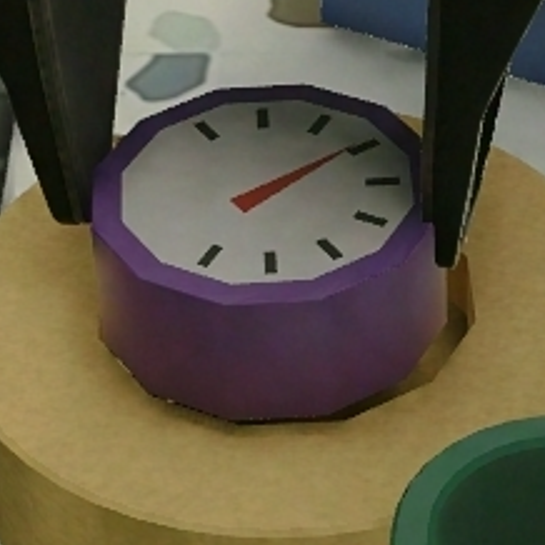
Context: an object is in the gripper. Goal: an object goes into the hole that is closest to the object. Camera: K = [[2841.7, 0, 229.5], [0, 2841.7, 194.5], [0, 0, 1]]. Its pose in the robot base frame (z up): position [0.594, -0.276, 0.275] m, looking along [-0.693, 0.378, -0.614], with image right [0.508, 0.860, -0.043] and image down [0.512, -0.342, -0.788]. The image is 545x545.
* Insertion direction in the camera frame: [0.04, 0.79, 0.61]

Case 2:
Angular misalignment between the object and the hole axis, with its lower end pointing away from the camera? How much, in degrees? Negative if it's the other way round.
0
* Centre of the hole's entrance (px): (285, 297)

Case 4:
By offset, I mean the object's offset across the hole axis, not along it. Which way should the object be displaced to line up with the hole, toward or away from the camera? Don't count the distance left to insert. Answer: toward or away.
away
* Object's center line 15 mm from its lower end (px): (268, 217)
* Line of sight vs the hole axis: 50°
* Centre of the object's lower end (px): (273, 303)
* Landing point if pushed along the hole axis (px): (273, 320)

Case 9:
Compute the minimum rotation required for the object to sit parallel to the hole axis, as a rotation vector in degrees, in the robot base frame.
[-1, 0, 0]

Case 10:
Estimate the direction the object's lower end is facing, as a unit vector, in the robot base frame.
[0.00, 0.01, -1.00]

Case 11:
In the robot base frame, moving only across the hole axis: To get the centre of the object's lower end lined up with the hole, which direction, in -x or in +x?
-x

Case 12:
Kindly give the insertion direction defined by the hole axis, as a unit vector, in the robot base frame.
[0.00, 0.00, -1.00]

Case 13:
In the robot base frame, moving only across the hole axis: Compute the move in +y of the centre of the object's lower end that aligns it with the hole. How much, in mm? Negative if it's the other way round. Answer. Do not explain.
3.9
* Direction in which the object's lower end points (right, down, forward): [0.05, 0.78, 0.62]
